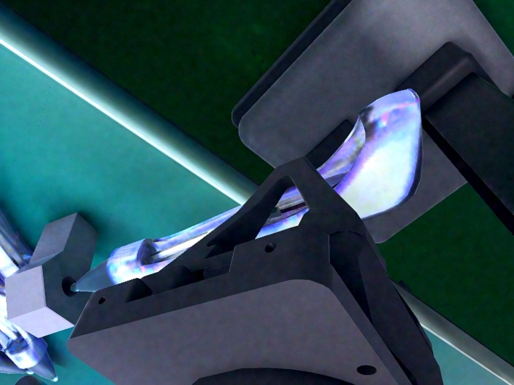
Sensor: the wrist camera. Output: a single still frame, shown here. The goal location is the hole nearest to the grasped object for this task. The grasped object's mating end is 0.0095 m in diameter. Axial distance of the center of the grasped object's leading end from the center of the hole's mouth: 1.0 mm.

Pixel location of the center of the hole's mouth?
(69, 286)

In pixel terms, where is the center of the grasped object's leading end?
(72, 288)

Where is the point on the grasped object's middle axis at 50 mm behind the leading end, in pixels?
(148, 258)

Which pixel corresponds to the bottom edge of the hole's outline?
(73, 297)

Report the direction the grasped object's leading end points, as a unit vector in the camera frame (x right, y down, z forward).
[-0.87, 0.36, 0.33]

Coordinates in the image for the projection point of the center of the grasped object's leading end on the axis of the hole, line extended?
(71, 285)

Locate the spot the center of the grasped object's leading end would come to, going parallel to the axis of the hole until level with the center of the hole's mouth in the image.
(70, 289)

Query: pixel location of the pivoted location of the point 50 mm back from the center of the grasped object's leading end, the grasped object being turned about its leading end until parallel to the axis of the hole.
(157, 259)

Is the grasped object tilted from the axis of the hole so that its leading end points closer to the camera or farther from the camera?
farther
